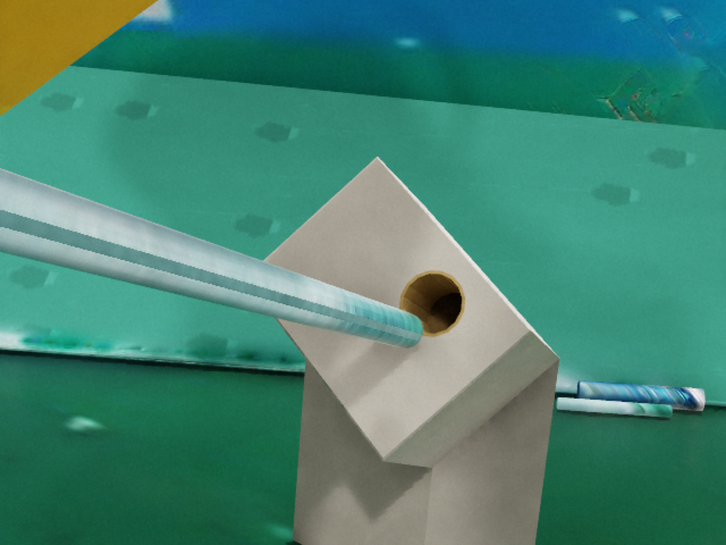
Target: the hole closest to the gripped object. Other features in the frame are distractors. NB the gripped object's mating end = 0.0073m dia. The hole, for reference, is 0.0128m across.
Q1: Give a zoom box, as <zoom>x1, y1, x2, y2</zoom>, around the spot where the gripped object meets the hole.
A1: <zoom>280, 240, 490, 450</zoom>
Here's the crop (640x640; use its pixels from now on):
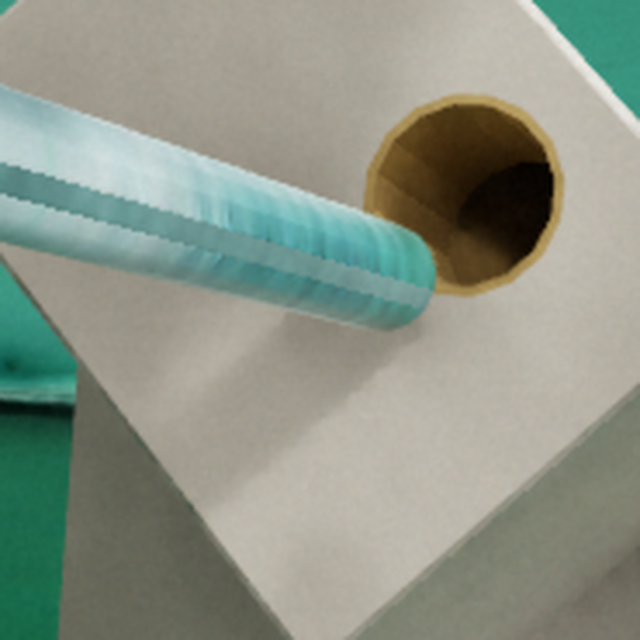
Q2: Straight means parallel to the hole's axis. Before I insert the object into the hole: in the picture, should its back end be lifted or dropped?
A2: Lifted
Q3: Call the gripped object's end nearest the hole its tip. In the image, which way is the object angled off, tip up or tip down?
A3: Tip up
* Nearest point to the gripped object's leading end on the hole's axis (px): [448, 184]
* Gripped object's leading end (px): [384, 277]
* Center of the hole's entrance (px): [463, 194]
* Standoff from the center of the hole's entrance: 3.8 mm
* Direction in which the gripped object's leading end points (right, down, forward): [0.35, 0.15, 0.93]
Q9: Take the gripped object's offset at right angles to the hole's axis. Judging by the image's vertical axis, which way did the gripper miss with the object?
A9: Down
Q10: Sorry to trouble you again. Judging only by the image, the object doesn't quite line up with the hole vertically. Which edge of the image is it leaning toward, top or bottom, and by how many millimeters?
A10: Bottom, 6.2 mm
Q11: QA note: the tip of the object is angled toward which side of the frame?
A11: Right
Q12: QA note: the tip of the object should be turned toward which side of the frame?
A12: Left
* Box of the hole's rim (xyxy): [374, 104, 553, 285]
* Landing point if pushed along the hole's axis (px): [399, 286]
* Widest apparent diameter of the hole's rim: 187 px
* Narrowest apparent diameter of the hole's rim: 174 px
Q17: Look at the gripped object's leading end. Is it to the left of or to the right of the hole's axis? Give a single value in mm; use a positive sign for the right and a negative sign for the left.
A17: -4.6
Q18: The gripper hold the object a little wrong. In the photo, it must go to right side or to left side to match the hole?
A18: Right side
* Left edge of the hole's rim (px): [372, 200]
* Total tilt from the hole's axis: 4°
